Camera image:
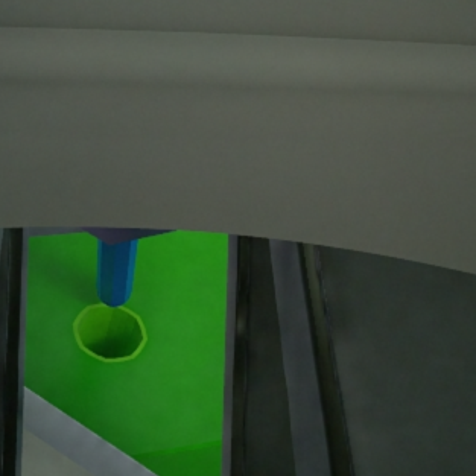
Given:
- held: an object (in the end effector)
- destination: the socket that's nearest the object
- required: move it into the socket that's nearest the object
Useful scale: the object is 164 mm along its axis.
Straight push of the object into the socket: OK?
Not yet. Tilt the object's top 3 degrees to the right and 23 degrees further from the camera, pivoting on its bottom. Move the object 3.7 mm nearer to the camera. Then push it straight in.
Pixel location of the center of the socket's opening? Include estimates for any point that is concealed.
(110, 331)
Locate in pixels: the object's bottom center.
(113, 295)
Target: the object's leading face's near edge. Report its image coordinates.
(110, 309)
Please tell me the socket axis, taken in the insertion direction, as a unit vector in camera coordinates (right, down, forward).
[-0.26, 0.64, 0.73]
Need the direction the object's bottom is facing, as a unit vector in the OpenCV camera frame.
[-0.13, 0.33, 0.94]
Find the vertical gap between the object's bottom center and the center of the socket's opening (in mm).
4.0 mm
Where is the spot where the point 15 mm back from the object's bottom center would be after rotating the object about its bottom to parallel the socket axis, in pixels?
(132, 228)
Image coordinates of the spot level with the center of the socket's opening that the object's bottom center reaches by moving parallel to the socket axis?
(109, 311)
